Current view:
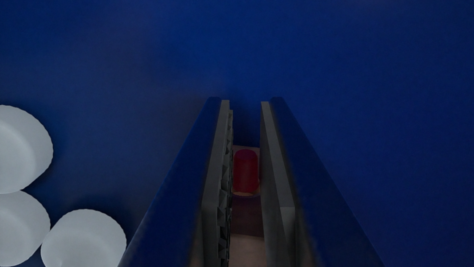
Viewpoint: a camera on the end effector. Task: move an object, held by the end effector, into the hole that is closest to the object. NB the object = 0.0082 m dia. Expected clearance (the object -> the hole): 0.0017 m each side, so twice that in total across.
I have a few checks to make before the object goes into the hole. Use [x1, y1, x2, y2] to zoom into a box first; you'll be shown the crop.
[200, 130, 310, 240]
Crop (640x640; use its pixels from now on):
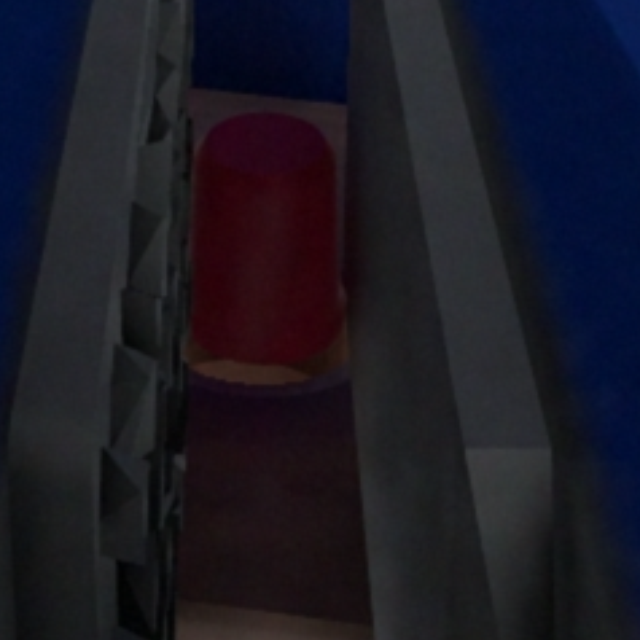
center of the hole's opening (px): [253, 324]
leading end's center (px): [263, 315]
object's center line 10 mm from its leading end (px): [265, 142]
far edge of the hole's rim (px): [257, 271]
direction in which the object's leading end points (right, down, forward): [0.00, 0.89, 0.45]
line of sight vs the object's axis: 54°
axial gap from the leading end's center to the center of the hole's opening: 5.4 mm
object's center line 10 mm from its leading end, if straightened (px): [277, 135]
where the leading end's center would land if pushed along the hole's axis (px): [256, 406]
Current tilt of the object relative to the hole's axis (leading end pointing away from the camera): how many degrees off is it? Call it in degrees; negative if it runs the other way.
5
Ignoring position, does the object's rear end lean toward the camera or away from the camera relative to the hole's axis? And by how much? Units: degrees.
toward, 5°
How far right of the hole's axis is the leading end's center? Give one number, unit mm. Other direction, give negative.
0.5
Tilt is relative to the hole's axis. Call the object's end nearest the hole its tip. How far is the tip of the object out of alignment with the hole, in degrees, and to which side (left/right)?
3 degrees, right
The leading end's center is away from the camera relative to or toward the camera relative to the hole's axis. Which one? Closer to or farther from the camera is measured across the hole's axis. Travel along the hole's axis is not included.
toward
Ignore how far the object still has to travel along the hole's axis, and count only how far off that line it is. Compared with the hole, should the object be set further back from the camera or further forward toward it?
Further back
